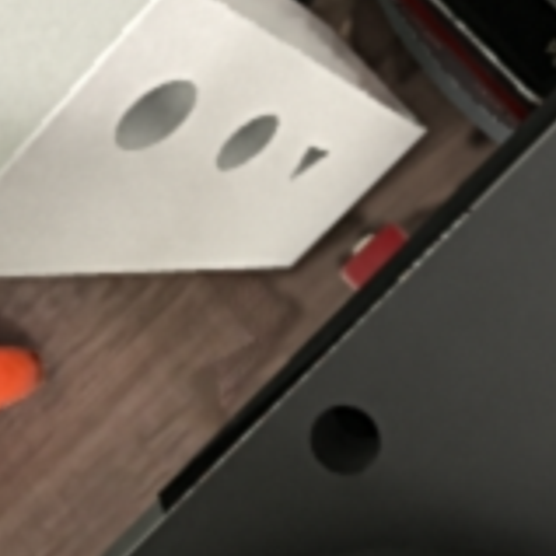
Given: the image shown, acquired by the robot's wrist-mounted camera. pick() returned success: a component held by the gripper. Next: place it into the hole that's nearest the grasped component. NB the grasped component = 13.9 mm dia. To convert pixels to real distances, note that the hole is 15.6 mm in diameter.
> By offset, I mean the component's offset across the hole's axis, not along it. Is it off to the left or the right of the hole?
right

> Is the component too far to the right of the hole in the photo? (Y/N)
Y

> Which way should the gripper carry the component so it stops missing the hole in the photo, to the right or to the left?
It should carry it to the left.

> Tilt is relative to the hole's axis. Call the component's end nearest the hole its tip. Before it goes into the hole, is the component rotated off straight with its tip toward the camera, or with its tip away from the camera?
It's rotated with its tip toward the camera.

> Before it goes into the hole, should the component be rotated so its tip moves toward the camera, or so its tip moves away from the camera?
It should be rotated so its tip moves away from the camera.

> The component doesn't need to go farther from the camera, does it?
Yes, it does.

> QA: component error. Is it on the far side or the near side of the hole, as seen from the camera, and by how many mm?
Near side, 4 mm

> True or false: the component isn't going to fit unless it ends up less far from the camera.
False
